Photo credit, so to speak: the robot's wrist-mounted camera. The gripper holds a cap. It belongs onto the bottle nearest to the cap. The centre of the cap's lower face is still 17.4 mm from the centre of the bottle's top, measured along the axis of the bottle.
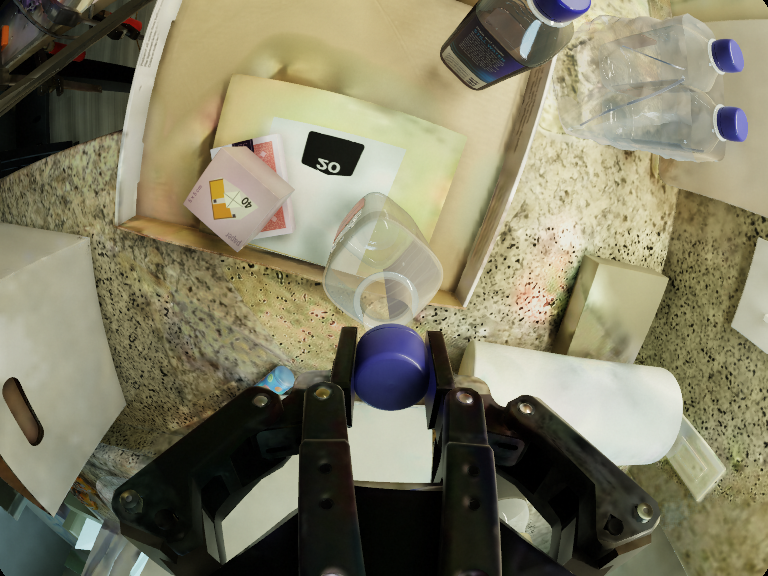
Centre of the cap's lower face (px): [391, 352]
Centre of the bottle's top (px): [388, 320]
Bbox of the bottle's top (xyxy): [363, 298, 413, 341]
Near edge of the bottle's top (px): [385, 297]
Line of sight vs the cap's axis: 35 deg
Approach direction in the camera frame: [-0.05, -0.41, 0.91]
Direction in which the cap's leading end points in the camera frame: [0.01, -0.41, 0.91]
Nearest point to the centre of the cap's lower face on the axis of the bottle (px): [391, 341]
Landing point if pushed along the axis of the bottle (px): [388, 330]
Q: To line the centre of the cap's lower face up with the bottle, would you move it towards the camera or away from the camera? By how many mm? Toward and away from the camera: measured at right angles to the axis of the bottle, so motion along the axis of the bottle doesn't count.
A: Towards, 5.3 mm
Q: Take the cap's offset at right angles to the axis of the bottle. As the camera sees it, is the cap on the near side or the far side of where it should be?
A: the far side
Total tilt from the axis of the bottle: 4 deg
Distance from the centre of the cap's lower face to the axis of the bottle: 5.3 mm
